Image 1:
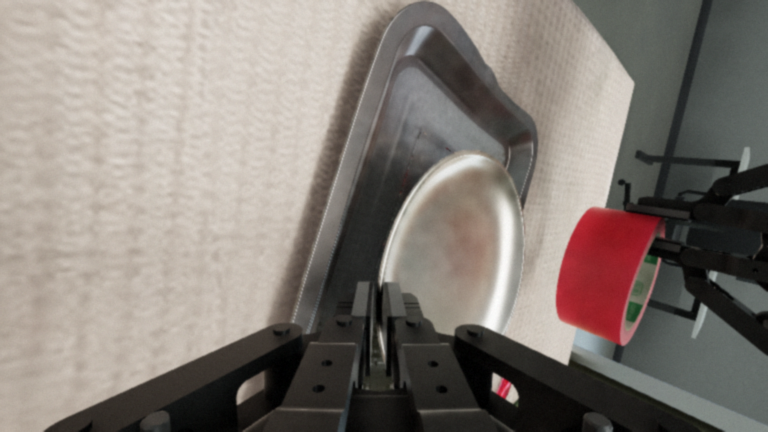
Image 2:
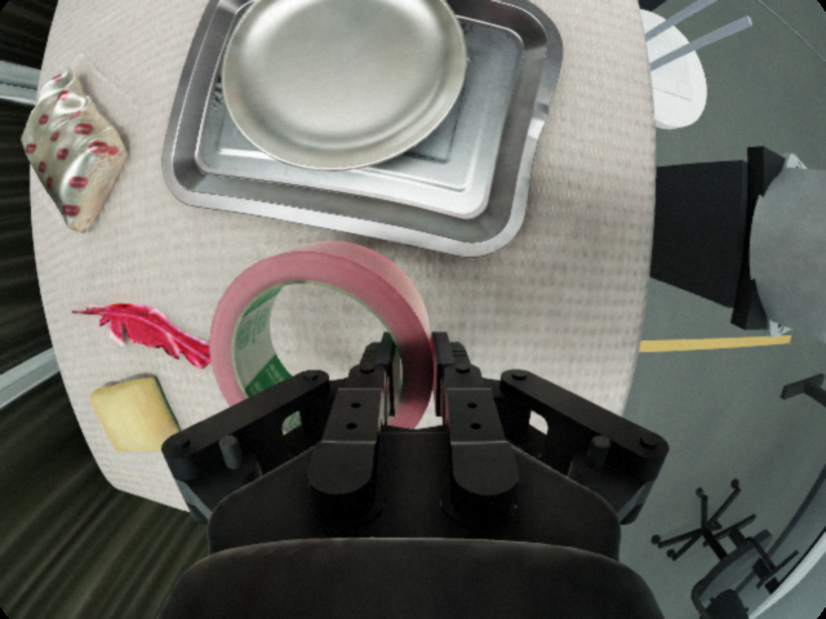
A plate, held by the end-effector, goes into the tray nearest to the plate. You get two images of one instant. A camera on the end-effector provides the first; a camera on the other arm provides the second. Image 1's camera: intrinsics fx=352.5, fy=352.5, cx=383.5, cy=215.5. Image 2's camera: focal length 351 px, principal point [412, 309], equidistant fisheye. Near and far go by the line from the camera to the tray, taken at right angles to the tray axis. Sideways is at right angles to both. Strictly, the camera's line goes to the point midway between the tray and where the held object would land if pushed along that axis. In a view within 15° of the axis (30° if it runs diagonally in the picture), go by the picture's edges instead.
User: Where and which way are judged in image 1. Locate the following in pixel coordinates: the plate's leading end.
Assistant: [450, 270]
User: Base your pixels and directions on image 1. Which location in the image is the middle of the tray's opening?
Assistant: [435, 264]
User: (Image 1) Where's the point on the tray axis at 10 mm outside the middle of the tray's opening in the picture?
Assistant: [448, 269]
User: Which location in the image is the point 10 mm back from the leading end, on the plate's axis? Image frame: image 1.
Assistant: [464, 274]
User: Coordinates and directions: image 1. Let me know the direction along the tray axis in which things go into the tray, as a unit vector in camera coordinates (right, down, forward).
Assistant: [-0.68, -0.20, 0.71]
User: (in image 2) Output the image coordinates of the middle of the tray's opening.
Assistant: [343, 81]
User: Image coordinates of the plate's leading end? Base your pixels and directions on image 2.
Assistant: [342, 60]
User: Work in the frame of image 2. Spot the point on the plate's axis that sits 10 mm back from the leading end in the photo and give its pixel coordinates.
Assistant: [340, 53]
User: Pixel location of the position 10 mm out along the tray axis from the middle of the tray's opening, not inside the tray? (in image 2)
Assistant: [340, 75]
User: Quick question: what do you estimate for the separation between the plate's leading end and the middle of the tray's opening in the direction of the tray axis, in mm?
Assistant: 16.6
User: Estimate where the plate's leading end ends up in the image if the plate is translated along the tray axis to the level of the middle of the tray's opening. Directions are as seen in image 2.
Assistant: [347, 70]
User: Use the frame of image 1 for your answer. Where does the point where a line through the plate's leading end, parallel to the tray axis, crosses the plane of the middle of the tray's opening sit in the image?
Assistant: [428, 262]
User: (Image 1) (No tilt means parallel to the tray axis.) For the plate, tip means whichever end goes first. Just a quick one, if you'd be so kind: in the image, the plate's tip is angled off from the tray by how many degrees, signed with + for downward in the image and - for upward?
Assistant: +5°
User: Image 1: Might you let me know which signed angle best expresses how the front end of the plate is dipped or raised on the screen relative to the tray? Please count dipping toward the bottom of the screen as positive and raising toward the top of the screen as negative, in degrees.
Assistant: +5°
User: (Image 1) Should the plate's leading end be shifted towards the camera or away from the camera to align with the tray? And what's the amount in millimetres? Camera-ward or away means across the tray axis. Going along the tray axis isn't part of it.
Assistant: 7.5 mm away
